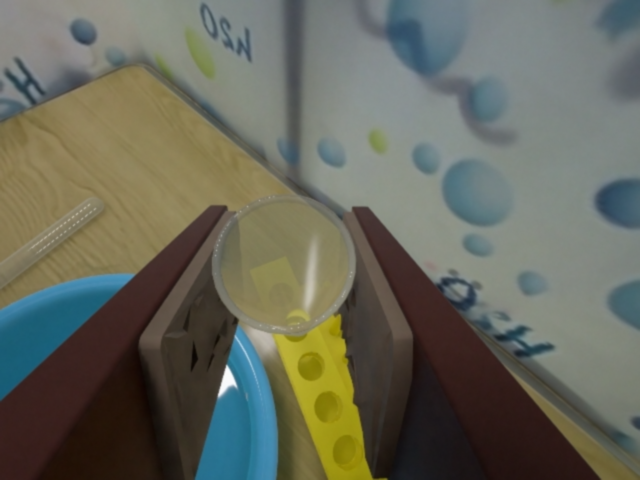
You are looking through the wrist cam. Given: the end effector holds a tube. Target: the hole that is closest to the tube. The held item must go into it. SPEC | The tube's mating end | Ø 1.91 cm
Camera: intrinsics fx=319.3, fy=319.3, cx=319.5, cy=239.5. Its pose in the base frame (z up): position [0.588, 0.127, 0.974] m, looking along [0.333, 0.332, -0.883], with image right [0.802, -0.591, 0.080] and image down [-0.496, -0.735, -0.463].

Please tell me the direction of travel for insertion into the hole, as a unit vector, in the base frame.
[0.00, 0.00, -1.00]
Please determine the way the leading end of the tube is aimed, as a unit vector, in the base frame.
[0.13, 0.14, -0.98]
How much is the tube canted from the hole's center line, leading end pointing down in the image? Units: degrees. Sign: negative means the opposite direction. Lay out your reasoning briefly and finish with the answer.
Leading end at (298, 322)
50 mm back along its center line: (297, 318)
If it were straight, that would be at (300, 302)
The difference has a component of 15.7 px down in the image
At about 1.68 px/mm, that's 15.7 / 1.68 = 9.3 mm
Its back end leans asin(9.3 / 50) = 11° that way, so its leading end points up in the image
So: -11
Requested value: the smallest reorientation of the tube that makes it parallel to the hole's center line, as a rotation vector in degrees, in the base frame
[-8, 8, 0]
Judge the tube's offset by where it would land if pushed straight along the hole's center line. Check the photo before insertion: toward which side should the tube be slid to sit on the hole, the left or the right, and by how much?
The left, 1.7 mm
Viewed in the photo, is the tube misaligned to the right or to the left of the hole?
Right
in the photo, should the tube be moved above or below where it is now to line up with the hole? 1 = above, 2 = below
1
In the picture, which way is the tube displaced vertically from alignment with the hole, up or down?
Down
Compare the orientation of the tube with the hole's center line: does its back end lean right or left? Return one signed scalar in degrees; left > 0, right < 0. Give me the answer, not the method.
1
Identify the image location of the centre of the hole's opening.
(295, 328)
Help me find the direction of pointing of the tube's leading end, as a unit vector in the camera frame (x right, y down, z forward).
[-0.05, 0.29, 0.96]
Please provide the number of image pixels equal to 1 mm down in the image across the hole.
1.2
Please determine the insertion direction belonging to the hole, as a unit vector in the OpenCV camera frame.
[-0.08, 0.46, 0.88]
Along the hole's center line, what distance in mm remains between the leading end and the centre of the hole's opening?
Can't tell exactly from nearly end-on: probably 21 to 49 mm. A look from the side would help.
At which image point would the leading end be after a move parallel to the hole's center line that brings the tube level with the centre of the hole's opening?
(297, 331)
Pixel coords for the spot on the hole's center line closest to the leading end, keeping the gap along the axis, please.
(296, 318)
